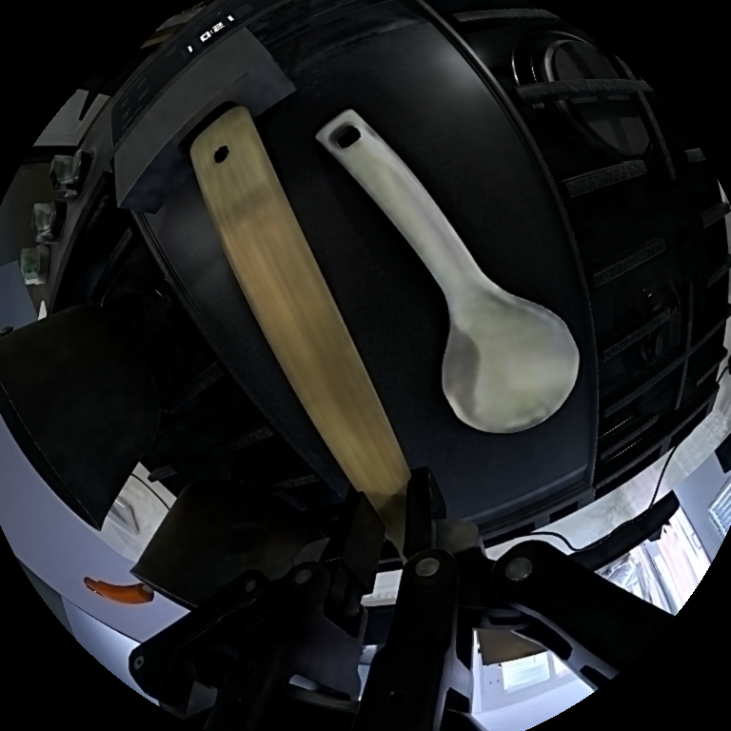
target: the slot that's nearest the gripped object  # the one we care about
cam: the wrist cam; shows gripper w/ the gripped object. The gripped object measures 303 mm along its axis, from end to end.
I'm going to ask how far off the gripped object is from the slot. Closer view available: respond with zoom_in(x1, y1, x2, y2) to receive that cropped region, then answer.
zoom_in(70, 90, 420, 440)
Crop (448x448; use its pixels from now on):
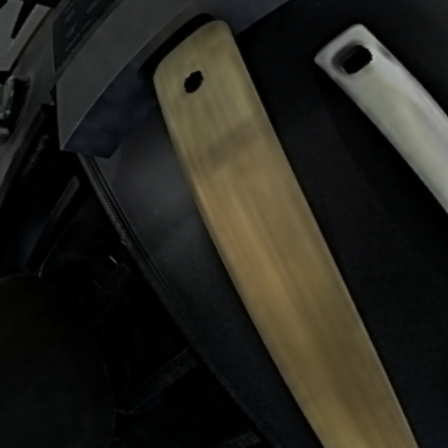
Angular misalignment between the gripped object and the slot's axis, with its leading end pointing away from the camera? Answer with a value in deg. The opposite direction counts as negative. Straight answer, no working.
-5
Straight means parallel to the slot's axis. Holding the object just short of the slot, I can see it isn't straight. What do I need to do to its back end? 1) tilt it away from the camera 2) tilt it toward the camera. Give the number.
2
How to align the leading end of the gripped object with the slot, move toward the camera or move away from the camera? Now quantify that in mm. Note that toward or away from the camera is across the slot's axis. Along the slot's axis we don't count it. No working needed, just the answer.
Toward, 0.2 mm
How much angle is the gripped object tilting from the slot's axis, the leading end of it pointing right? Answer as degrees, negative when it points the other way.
0
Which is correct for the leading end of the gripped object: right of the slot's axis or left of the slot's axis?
Right
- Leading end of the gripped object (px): (186, 46)
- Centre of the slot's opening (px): (172, 47)
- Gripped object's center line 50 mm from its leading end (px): (240, 179)
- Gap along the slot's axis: 2.4 mm
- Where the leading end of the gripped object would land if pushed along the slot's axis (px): (184, 42)
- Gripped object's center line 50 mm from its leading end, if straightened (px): (237, 171)
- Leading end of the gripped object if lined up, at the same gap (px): (174, 51)
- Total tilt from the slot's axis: 5 degrees
